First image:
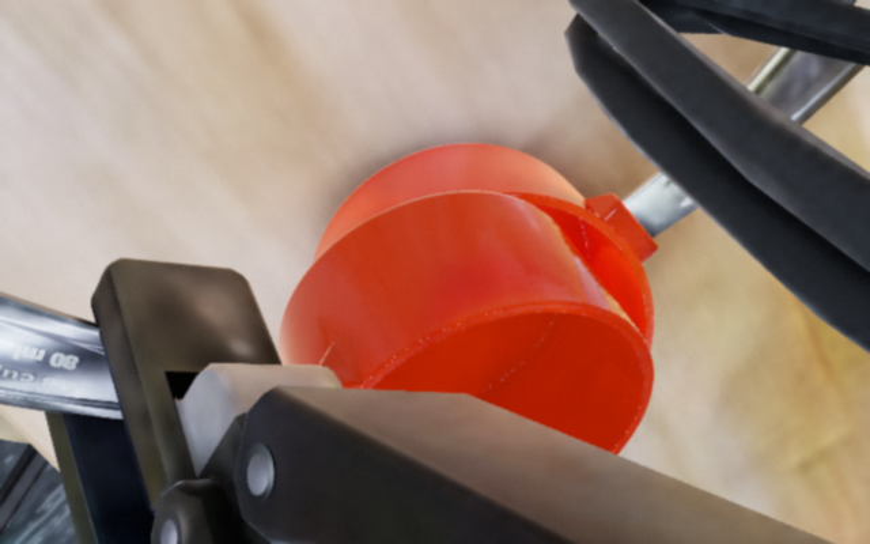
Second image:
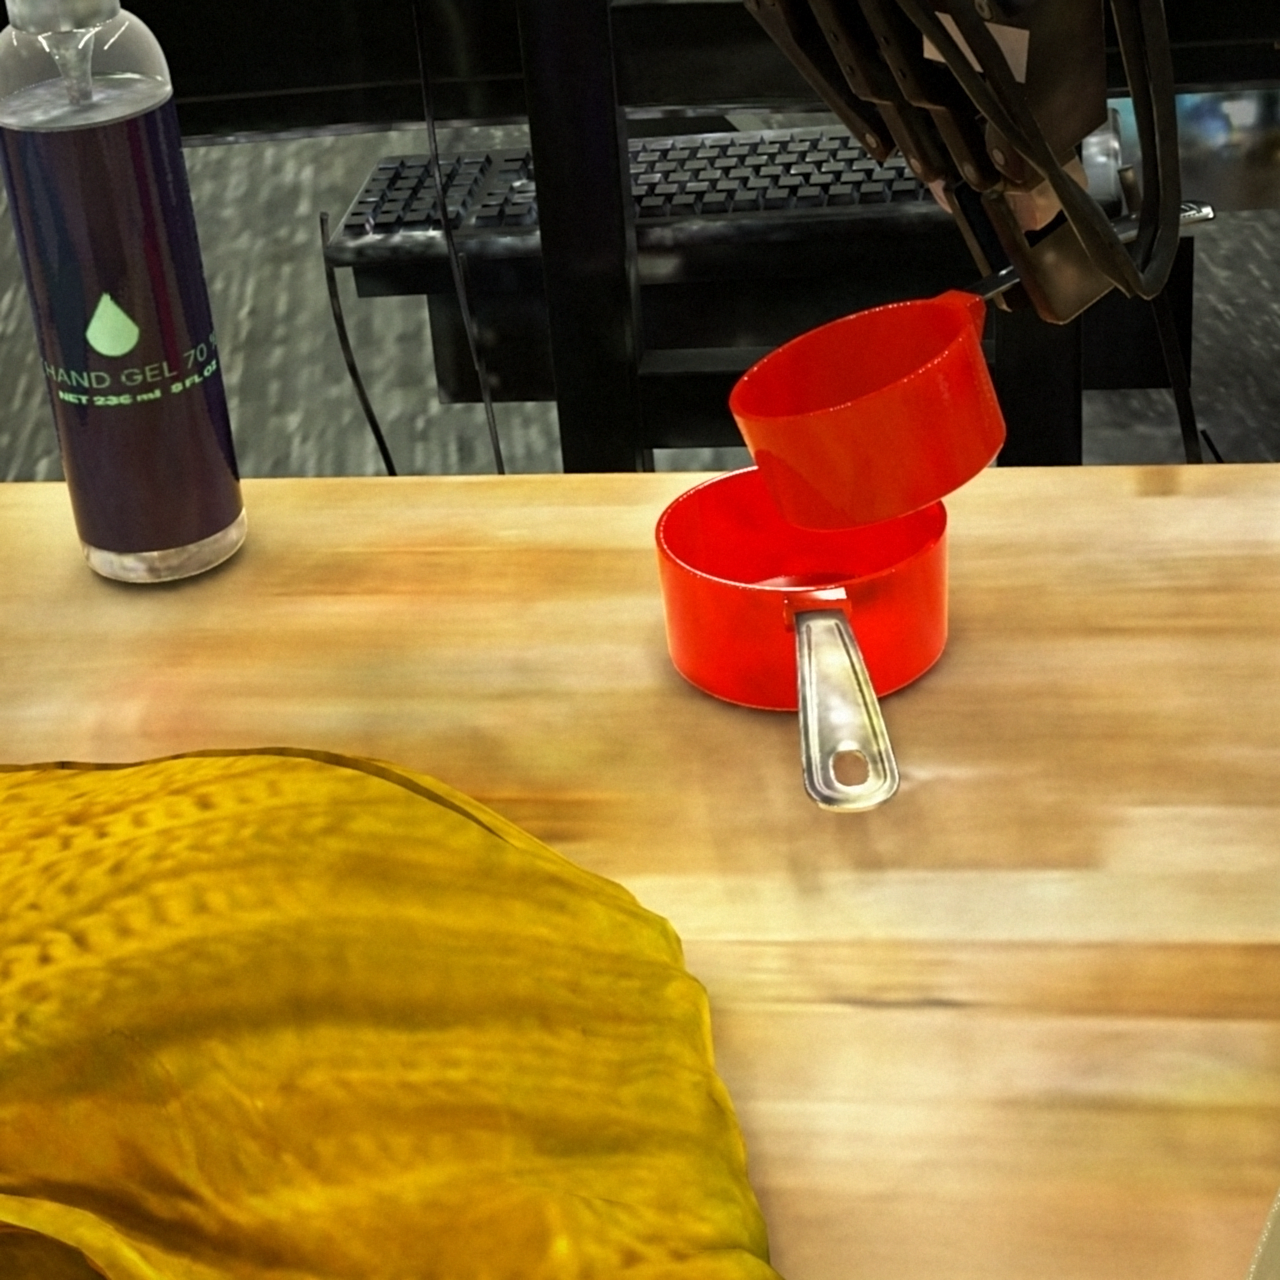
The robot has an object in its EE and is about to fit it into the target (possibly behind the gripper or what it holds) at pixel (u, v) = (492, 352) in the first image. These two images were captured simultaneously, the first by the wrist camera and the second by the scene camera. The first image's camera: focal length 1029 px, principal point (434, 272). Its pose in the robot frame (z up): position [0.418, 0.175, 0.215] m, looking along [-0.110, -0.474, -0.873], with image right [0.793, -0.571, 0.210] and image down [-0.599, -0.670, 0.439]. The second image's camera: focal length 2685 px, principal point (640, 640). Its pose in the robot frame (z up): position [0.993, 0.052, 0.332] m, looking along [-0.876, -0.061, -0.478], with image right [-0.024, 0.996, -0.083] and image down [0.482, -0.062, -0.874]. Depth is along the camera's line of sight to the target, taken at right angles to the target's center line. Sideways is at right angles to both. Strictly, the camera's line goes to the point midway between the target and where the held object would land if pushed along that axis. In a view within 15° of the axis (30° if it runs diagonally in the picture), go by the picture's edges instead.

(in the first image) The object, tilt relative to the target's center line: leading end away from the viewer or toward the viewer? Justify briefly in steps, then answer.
If it were straight, the object would be seen about 31° from end-on
It's seen about 48° from end-on
Its rear end leans 48 - 31 = 17° away from the viewer, so its leading end points toward the viewer
Final answer: Toward
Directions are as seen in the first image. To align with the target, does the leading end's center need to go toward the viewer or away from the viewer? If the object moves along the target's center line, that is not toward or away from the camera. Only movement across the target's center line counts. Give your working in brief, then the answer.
The first image: leading end at (428, 311), target at (492, 352)
The second image: leading end at (893, 473), target at (800, 522)
Let g be the gap along the axis, d the offset away from the first image's camera, and s the offset to the right in the first image
s ≈ -8.1 mm
In the first image it looks -12.7 mm out along the axis: 0.57 g + 0.82 d + 0.03 s = -12.7
In the second image it looks 10.5 mm out along the axis: 0.9 g + 0.1 d - 0.43 s = 10.5
Solving: g = 10.3 mm, d = -22.3 mm
Final answer: Away
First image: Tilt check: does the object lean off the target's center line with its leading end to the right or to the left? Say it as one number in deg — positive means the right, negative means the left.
-1
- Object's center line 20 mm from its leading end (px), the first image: (463, 386)
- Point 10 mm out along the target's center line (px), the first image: (505, 377)
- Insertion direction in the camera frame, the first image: [-0.21, -0.44, 0.87]
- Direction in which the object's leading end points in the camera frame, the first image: [-0.32, -0.65, 0.69]
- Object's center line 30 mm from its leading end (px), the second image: (851, 366)
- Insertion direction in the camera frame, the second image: [0.08, 0.87, 0.48]
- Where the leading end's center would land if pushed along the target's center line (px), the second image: (894, 511)
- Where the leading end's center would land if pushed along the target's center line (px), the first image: (417, 286)
